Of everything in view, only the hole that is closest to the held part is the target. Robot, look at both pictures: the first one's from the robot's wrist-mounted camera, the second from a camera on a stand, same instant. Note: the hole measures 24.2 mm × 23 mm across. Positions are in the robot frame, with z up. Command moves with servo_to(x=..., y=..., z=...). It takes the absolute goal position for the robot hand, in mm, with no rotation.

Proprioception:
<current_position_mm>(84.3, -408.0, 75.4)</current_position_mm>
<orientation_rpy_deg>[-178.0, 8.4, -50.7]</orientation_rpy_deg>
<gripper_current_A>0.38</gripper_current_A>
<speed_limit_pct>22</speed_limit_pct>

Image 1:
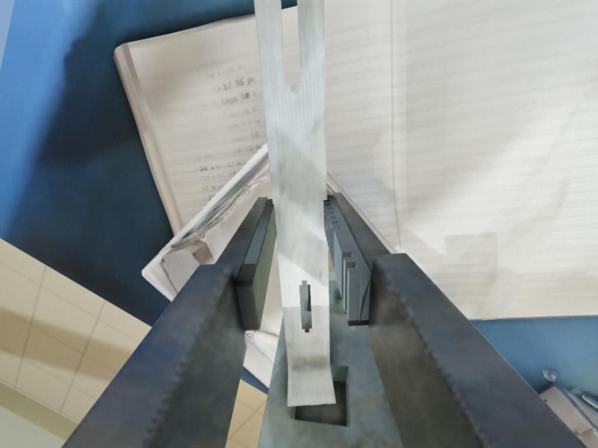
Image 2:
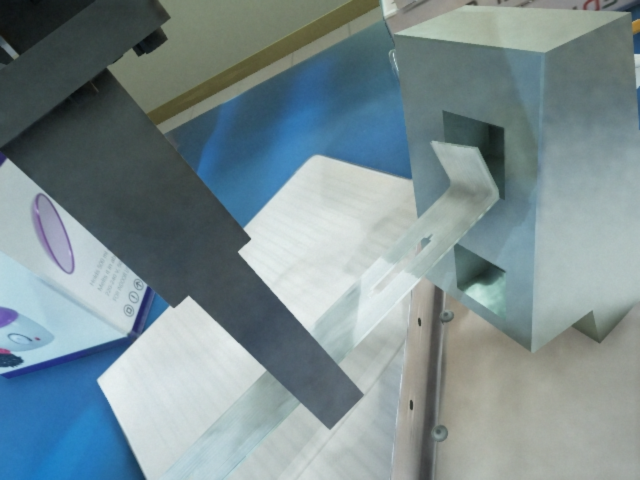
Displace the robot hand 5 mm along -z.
servo_to(x=84.3, y=-408.0, z=70.4)
